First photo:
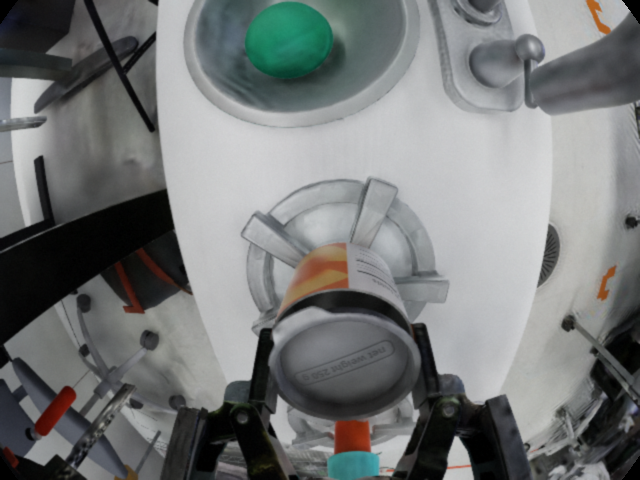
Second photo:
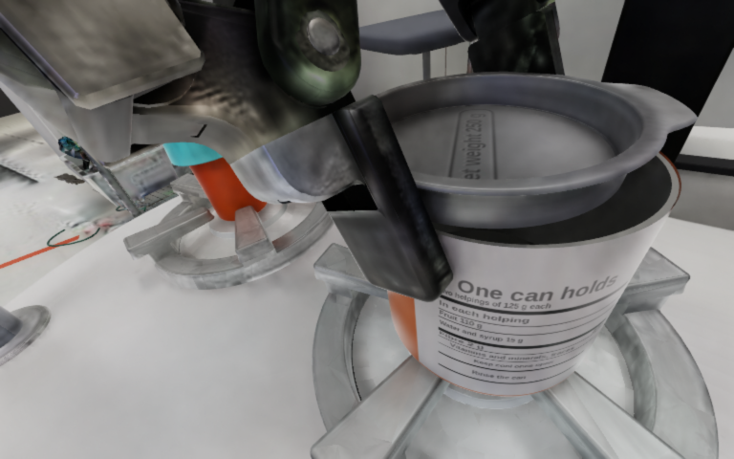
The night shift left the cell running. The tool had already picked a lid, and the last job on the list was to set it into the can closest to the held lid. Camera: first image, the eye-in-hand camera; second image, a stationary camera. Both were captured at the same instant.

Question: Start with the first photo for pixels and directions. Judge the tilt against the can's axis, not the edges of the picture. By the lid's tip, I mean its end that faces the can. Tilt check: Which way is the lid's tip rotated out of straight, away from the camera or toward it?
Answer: The tip is rotated 2° away from the camera.
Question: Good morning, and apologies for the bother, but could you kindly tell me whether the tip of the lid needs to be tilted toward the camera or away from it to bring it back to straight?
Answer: Toward
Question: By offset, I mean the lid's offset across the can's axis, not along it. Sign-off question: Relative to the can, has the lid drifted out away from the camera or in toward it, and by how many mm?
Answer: Out away from the camera, 6.2 mm
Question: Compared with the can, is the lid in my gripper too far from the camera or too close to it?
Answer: It's too far from the camera.
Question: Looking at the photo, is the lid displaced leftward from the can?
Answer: No
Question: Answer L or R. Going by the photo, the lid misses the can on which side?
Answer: R
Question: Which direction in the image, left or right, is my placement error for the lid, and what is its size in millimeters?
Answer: Right, 1.1 mm
